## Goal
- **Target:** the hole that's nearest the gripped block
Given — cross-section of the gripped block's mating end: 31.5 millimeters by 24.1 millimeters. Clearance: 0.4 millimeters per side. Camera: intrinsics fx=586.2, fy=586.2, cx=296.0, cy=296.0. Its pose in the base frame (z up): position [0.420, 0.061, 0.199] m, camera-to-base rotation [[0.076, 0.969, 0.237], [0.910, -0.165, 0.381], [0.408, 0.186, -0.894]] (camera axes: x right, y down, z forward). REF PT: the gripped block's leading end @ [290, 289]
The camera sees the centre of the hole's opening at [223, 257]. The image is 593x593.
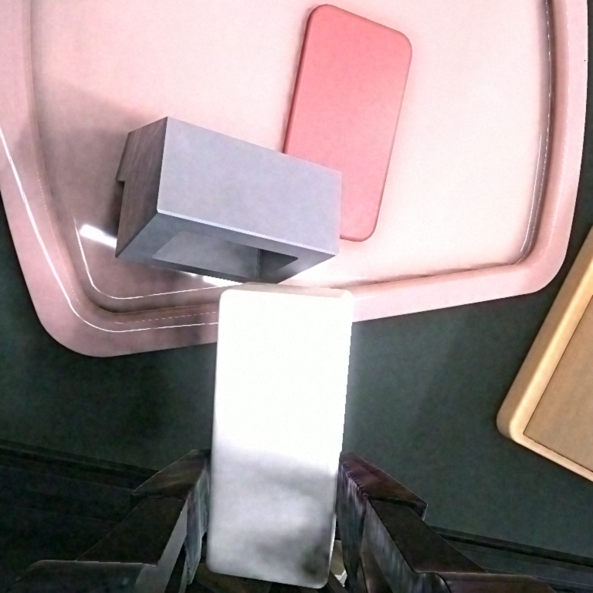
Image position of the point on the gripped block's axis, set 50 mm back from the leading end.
[278, 476]
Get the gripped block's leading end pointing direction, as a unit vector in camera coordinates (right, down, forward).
[0.07, -0.99, -0.12]
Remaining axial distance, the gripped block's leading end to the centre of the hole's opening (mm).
8 mm
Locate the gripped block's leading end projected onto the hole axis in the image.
[221, 288]
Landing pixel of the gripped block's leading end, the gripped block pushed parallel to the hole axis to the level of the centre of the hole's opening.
[292, 258]
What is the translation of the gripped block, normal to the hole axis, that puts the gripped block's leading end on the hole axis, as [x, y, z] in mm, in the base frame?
[-1.0, -15.4, -9.6]
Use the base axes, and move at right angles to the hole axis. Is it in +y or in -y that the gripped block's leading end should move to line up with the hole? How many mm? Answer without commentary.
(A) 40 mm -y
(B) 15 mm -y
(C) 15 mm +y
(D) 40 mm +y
B
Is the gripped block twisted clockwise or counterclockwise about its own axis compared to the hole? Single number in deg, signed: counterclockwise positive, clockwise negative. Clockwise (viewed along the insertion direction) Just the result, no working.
+37
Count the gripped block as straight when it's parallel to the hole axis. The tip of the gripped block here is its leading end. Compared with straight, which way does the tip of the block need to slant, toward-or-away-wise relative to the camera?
Away from the camera
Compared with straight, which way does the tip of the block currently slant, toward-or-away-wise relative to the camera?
Toward the camera
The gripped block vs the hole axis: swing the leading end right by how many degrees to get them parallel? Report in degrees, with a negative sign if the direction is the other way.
+1
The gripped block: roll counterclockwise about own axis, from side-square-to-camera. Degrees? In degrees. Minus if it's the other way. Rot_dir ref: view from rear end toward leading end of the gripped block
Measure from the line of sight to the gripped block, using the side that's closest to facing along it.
+9
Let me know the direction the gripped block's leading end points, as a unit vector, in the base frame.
[-0.98, 0.18, -0.05]
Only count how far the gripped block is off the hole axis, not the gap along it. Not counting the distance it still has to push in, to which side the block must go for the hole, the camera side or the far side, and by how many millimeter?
To the far side, 4 mm.
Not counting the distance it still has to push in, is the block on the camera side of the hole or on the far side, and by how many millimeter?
On the camera side, 4 mm.
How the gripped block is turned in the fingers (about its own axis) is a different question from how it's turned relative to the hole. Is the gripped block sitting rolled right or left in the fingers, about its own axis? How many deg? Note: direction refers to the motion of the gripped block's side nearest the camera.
Left, 13°
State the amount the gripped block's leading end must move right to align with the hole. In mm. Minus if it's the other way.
-18
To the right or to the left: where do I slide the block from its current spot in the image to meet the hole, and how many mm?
To the left, 18 mm
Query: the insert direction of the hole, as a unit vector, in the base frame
[-0.87, 0.30, -0.39]
